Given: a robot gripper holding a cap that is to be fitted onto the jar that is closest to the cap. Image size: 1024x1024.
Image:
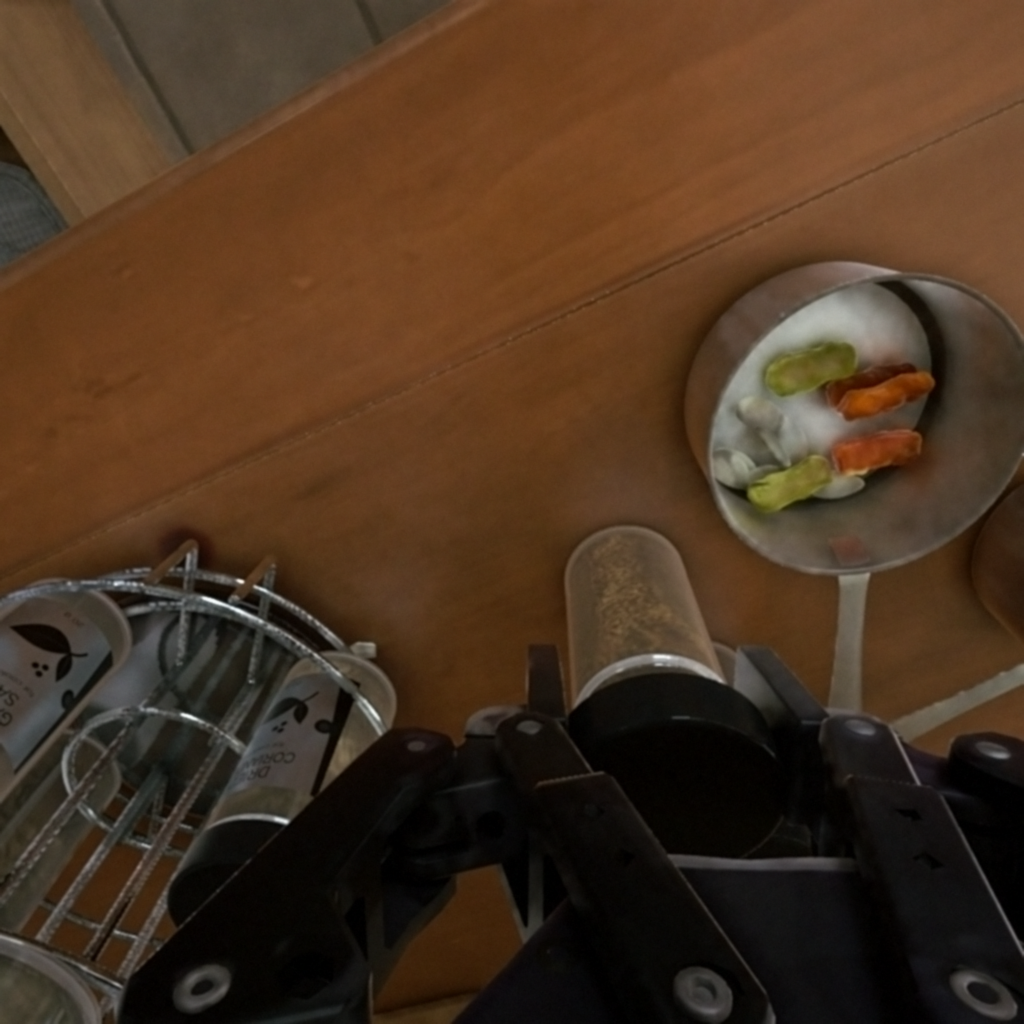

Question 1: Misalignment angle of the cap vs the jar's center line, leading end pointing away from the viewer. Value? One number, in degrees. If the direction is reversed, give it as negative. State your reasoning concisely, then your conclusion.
If it were straight, the cap would be seen about 45° from end-on
It's seen about 48° from end-on
Its rear end leans 48 - 45 = 3° away from the viewer, so its leading end points toward the viewer
Answer: -3
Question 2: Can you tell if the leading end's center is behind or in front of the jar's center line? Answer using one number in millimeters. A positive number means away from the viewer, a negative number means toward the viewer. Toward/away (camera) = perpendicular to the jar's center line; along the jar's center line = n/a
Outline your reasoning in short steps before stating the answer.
Leading end at (661,754), jar at (654,725)
Gap along the axis ≈ 33.3 mm
Pushed straight on, it lands at (640,655)
Its miss has a component of 70.9 px toward the viewer
Scale that way ≈ 3.06 px/mm
Offset = 70.9 / 3.06 = 23.2 mm
Answer: -23.2
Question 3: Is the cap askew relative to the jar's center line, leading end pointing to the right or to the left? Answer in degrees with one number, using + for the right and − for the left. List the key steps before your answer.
Leading end at (661,754)
10 mm back along its center line: (668,793)
If it were straight, that would be at (669,792)
The difference has a component of 0.8 px to the left
At about 5.18 px/mm, that's 0.8 / 5.18 = 0.2 mm
Its rear end leans asin(0.2 / 10) = 1° that way, so its leading end points to the right
Answer: 1
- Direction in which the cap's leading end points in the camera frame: [0.04, -0.47, 0.88]
